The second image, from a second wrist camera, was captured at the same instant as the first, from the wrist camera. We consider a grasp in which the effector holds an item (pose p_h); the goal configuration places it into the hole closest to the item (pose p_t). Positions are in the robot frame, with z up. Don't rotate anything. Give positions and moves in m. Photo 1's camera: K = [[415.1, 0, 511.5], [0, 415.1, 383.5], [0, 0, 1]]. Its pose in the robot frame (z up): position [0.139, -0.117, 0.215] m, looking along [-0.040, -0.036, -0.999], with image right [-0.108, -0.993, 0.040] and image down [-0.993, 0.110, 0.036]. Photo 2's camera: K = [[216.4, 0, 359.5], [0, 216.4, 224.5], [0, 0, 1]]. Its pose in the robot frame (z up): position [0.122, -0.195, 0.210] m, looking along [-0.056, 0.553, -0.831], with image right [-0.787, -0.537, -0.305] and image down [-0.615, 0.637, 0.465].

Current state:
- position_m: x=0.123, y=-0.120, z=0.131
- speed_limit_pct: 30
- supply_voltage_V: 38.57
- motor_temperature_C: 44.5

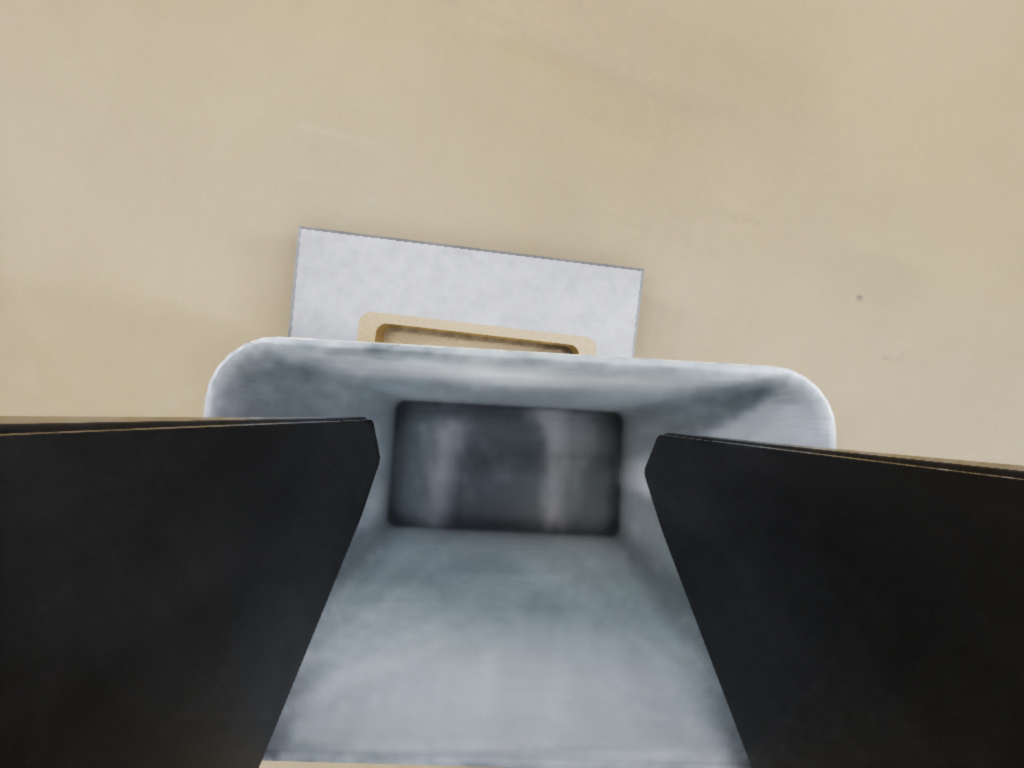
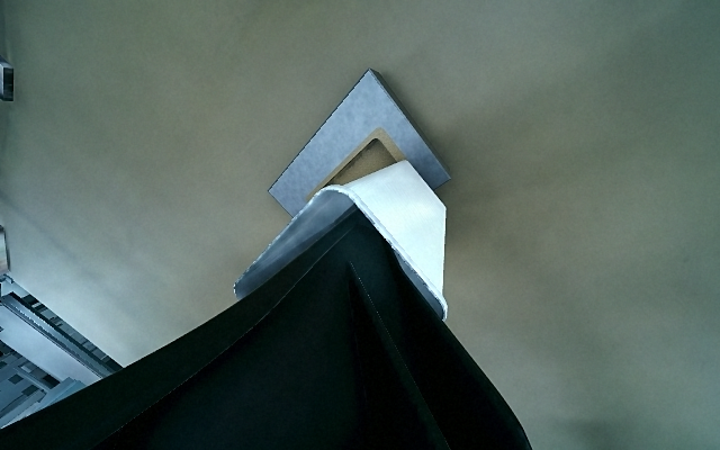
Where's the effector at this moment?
x=0.123, y=-0.120, z=0.131
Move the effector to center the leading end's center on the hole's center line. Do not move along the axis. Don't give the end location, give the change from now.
x=0.027, y=0.010, z=0.000
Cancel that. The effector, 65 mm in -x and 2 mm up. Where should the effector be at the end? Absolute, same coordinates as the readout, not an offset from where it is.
x=0.058, y=-0.120, z=0.133
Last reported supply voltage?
38.57 V
